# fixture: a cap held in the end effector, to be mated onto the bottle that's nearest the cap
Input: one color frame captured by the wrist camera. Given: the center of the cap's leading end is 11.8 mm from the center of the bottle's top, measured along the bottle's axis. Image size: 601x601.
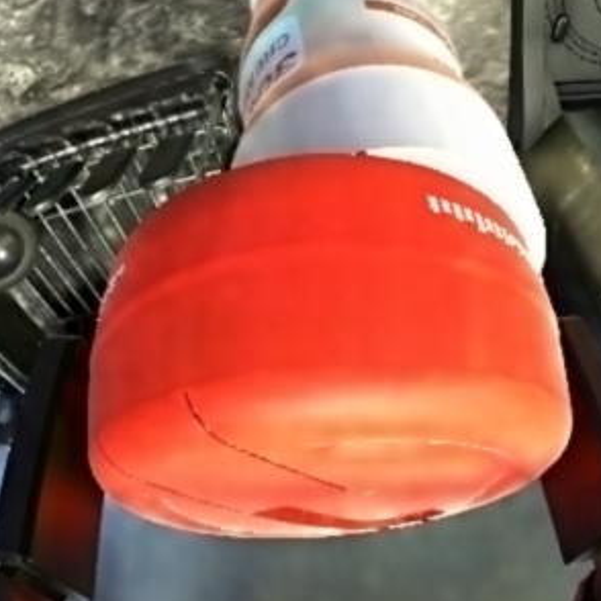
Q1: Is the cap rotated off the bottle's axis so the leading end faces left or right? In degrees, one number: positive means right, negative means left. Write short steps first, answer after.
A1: Leading end at (319, 320)
30 mm back along its center line: (333, 489)
If it were straight, that would be at (334, 484)
The difference has a component of 2.6 px left
At about 6.71 px/mm, that's 2.6 / 6.71 = 0.4 mm
Its tail end leans asin(0.4 / 30) = 1° that way, so its leading end points right
Final answer: 1
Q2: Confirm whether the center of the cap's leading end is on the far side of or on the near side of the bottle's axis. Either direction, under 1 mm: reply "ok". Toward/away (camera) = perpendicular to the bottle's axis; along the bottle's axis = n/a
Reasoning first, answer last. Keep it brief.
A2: Leading end at (319, 320), bottle at (387, 288)
Gap along the axis ≈ 11.8 mm
Pushed straight on, it lands at (315, 270)
Its miss has a component of 28.1 px to the near side
Scale that way ≈ 3.35 px/mm
Offset = 28.1 / 3.35 = 8.4 mm
Final answer: Near side
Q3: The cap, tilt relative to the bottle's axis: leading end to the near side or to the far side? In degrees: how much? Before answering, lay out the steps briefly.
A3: If it were straight, the cap would be seen about 53° from end-on
It's seen about 58° from end-on
Its tail end leans 58 - 53 = 5° to the far side, so its leading end points to the near side
Final answer: Near side, 5°
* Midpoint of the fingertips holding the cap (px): (316, 321)
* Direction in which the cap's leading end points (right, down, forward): [-0.10, -0.86, 0.50]
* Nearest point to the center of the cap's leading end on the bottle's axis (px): (396, 336)
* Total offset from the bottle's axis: 15.9 mm
